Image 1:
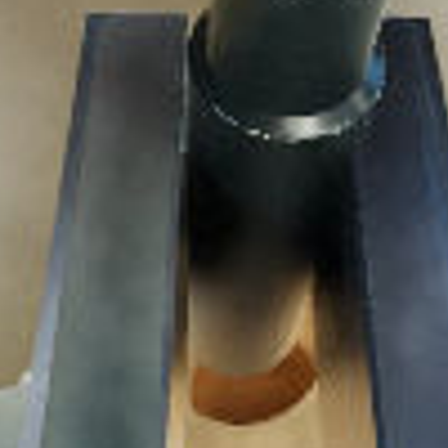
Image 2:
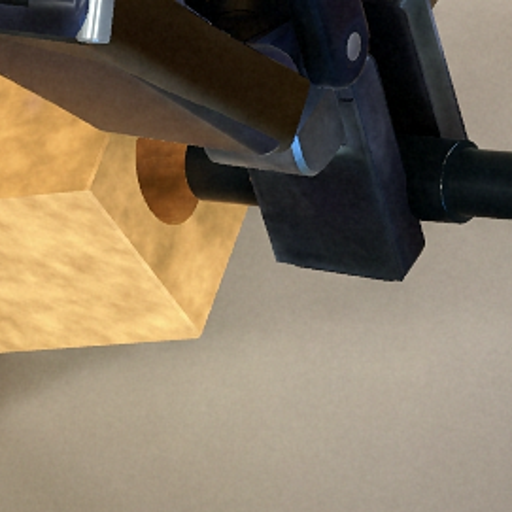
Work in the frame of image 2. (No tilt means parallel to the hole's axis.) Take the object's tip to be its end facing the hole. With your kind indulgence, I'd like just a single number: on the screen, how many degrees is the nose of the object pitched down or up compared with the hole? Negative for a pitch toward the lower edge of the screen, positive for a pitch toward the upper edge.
+8°
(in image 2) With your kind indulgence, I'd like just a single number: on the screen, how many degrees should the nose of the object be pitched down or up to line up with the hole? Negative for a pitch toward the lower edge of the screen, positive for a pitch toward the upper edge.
-8°
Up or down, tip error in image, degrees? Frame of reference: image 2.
Up 8°
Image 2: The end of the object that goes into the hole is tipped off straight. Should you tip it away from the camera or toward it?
toward
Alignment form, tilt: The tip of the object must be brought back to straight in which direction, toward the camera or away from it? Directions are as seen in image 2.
The tip must be brought back 3° toward the camera.
